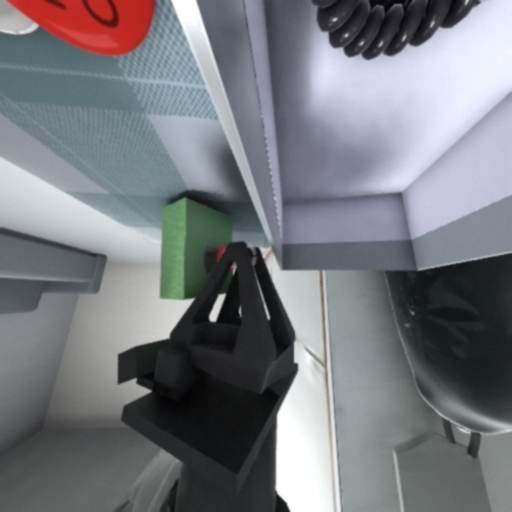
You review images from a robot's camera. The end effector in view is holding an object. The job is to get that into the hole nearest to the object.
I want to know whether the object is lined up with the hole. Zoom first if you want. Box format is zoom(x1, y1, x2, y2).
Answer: zoom(180, 210, 290, 320)
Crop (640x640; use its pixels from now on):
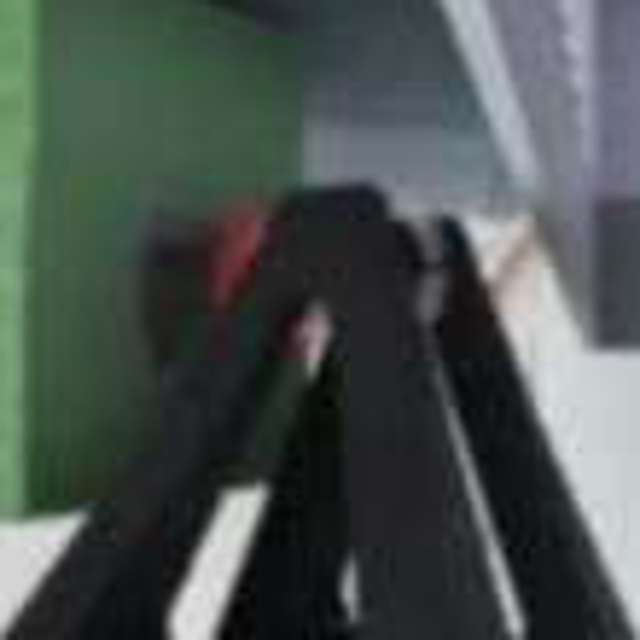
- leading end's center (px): (260, 286)
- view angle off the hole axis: 43°
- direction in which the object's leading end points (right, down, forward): [-0.83, 0.10, 0.54]
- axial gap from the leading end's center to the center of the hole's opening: 19.6 mm
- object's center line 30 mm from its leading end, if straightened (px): (427, 265)
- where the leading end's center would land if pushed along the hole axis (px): (171, 297)
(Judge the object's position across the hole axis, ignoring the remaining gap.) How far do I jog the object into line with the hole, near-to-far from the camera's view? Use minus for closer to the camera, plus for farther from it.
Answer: +6.2 mm
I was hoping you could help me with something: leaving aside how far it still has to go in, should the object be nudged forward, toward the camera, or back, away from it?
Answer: back
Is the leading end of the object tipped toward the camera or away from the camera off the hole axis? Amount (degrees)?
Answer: 0°
